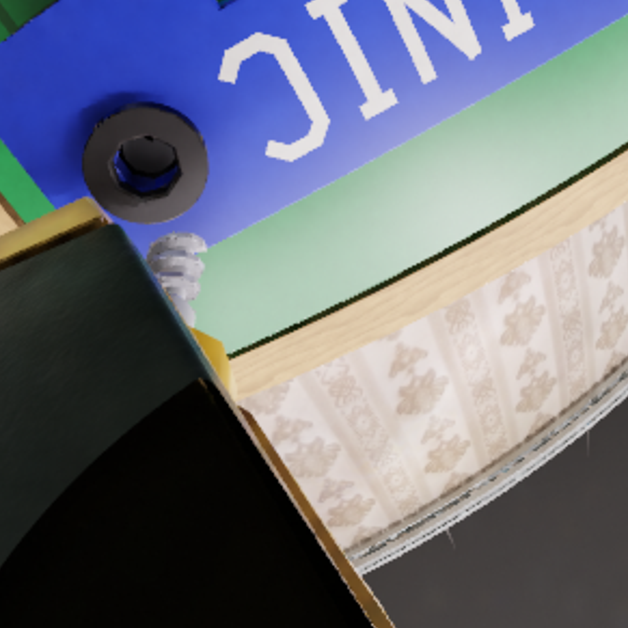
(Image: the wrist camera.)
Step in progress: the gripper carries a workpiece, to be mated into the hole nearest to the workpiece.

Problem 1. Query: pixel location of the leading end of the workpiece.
[179, 244]
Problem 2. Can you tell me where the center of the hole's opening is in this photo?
[144, 168]
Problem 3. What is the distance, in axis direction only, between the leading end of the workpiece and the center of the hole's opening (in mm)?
9.7 mm
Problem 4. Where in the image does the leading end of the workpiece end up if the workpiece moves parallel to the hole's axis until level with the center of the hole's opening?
[180, 218]
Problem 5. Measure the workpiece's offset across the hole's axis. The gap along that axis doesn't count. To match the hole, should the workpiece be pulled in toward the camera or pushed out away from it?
Pulled in
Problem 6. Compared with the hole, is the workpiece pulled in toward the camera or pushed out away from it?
Pushed out
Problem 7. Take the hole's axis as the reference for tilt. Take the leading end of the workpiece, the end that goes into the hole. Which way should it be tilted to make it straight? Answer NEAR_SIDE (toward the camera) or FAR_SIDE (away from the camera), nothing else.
FAR_SIDE
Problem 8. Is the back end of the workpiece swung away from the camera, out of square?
Yes
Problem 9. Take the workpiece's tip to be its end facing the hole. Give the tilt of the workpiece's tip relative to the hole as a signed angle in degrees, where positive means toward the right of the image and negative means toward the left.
+6.3°
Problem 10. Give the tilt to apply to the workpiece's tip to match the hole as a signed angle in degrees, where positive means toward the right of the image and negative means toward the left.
-6.3°
